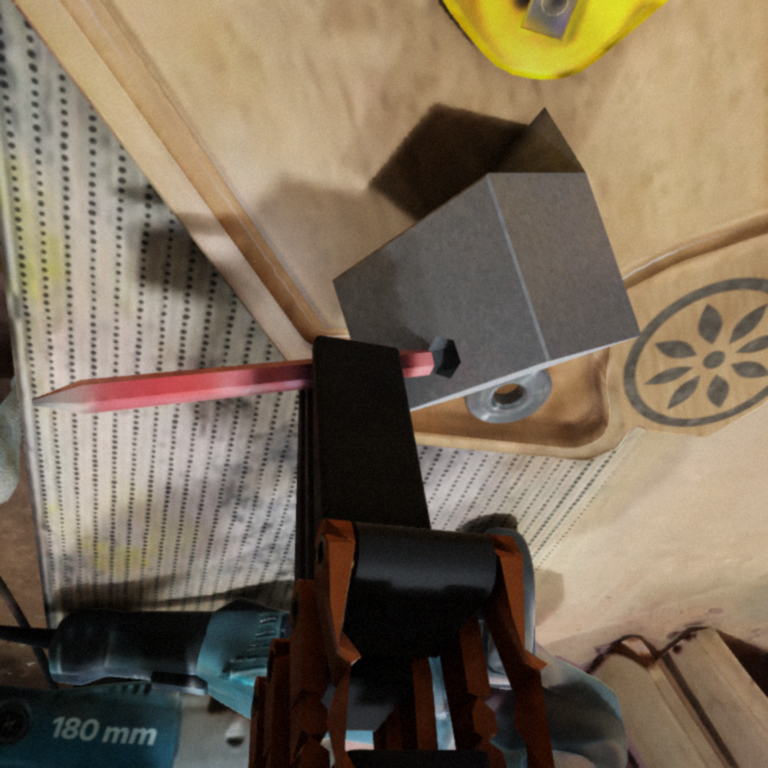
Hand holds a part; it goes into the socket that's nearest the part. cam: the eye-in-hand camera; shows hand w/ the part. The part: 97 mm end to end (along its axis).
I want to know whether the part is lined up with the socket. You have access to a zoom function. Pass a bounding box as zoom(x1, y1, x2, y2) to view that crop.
zoom(390, 330, 490, 430)
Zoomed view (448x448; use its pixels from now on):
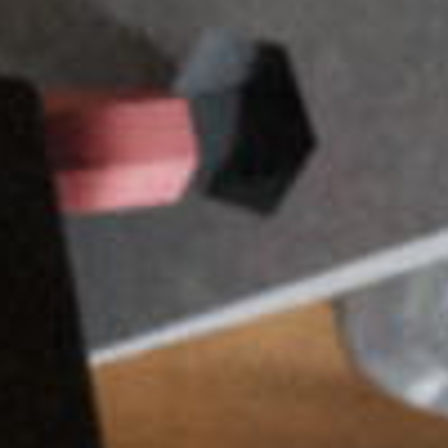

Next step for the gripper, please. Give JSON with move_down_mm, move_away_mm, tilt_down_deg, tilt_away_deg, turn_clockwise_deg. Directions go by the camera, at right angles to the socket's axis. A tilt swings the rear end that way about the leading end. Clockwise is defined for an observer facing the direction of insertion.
{"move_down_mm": -0.1, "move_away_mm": -4.6, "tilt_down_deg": 6, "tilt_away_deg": -10, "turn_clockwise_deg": 0}

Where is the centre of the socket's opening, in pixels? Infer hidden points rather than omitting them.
[240, 121]

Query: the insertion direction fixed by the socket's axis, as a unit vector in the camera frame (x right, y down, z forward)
[0.76, -0.19, 0.62]

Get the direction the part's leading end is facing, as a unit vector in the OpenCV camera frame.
[0.88, -0.10, 0.47]

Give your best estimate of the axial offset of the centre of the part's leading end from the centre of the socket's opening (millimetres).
2.2 mm

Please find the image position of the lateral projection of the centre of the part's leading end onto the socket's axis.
[214, 127]

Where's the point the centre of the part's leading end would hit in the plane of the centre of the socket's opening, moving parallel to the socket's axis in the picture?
[190, 135]
